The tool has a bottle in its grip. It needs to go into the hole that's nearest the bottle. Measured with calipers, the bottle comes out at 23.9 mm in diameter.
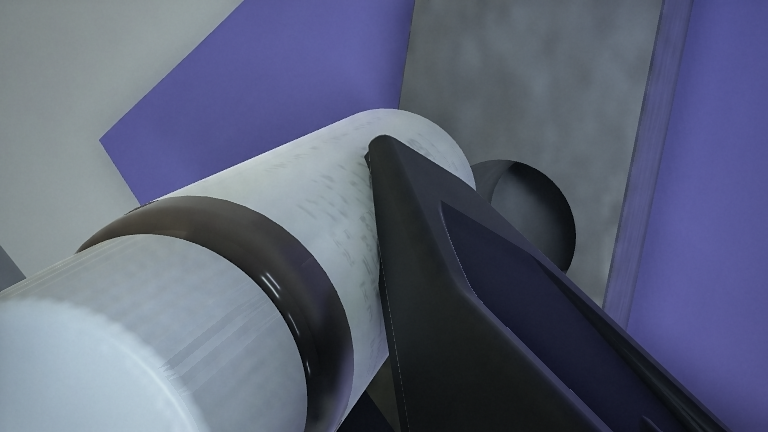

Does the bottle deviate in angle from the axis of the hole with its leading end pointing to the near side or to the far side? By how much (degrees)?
Far side, 4.0°

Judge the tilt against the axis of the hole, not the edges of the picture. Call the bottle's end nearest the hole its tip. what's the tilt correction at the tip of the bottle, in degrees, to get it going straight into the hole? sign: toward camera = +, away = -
+4.0°

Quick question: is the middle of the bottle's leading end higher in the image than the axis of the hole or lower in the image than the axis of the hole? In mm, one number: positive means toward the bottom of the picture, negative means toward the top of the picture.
-10.9

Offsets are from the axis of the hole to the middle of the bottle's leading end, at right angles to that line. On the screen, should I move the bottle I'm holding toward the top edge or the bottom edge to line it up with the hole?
bottom

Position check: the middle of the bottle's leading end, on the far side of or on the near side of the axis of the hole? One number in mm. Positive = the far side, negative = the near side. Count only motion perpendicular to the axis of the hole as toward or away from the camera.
3.0

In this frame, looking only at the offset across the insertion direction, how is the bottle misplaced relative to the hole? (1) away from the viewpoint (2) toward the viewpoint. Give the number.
1

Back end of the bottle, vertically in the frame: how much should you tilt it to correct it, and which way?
9.1°, up

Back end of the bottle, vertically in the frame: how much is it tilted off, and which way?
9.1°, down

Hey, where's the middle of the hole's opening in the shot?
(500, 234)

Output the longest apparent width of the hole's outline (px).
150 px

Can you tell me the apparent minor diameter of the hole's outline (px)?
144 px

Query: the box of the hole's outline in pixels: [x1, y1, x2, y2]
[430, 159, 575, 308]

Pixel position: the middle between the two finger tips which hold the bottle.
(351, 243)

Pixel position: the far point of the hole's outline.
(433, 255)

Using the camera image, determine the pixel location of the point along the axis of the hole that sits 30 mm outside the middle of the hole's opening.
(443, 260)

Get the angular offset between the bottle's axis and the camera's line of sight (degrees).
19.0°

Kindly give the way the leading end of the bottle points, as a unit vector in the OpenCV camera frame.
[0.26, -0.23, 0.94]

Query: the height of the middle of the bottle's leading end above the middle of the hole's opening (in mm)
32.4 mm

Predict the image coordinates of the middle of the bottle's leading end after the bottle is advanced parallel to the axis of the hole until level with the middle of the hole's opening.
(463, 178)

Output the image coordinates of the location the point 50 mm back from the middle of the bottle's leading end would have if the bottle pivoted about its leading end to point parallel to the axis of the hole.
(180, 239)
